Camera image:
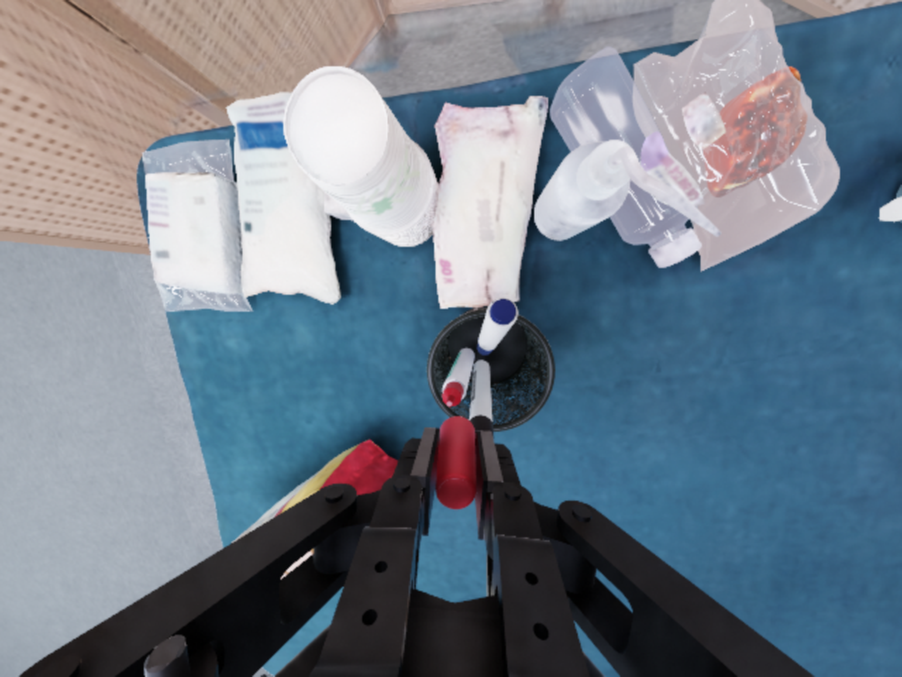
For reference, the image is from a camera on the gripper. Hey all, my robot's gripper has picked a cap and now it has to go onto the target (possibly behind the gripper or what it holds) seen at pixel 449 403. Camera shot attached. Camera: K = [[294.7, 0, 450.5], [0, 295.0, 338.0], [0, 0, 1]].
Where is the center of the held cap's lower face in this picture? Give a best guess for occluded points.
[457, 432]

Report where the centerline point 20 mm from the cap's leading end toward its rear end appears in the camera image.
[456, 455]

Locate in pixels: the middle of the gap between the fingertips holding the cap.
[456, 457]

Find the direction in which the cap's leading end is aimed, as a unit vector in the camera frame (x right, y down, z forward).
[0.03, -0.17, 0.98]

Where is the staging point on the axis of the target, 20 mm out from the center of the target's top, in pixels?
[445, 418]

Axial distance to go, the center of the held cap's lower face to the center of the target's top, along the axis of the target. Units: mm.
28.9 mm

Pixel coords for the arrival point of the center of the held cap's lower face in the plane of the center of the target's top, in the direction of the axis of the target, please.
[461, 408]

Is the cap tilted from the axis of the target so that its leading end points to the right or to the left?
Left

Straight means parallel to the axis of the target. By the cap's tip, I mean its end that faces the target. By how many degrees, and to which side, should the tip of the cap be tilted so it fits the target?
4° to the right

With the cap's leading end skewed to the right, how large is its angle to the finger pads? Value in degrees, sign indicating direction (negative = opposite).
0
